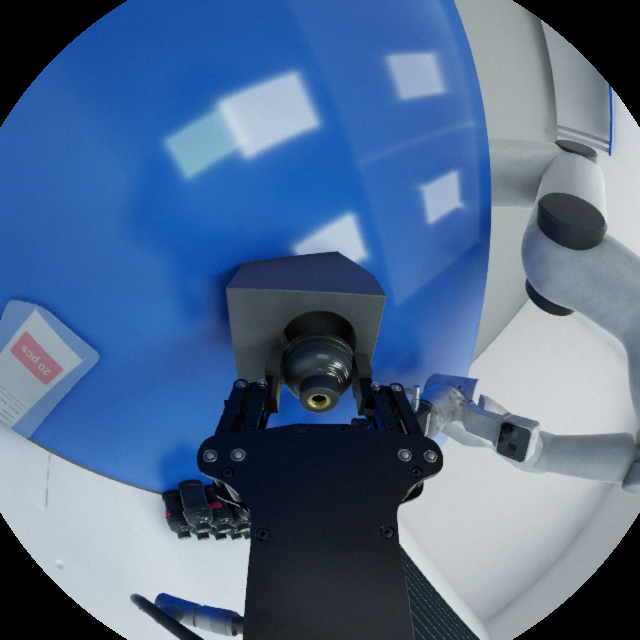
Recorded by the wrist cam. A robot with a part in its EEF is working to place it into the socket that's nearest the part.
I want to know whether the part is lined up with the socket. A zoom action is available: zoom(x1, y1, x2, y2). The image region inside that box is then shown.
zoom(240, 270, 390, 420)
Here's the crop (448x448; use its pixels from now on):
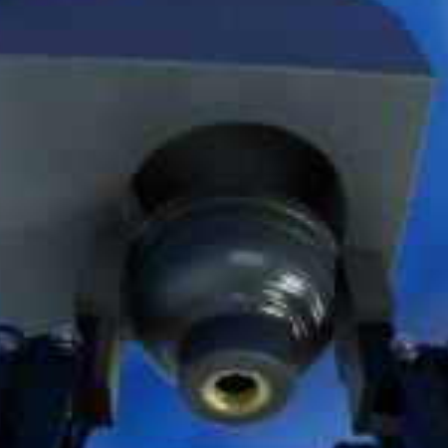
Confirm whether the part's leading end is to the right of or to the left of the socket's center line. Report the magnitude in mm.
left, 1.0 mm
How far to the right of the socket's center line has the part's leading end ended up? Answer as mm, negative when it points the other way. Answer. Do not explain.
-1.0
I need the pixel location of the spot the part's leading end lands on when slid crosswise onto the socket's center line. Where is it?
[237, 243]
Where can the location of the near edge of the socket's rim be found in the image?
[231, 121]
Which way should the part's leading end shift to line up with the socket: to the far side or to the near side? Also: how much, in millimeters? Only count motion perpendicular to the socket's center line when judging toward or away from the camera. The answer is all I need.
near side, 7.0 mm
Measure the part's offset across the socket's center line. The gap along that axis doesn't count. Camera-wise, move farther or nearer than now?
Nearer
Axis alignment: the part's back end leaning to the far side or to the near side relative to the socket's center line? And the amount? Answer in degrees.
0°
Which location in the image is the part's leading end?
[232, 271]
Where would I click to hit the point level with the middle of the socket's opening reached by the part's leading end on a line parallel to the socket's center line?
[231, 249]
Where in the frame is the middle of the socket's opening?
[235, 220]
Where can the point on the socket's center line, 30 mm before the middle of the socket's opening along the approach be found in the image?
[241, 326]
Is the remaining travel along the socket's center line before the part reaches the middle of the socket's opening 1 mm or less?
no
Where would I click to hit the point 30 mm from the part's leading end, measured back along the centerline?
[235, 387]
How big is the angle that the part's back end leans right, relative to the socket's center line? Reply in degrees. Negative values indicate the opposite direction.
0
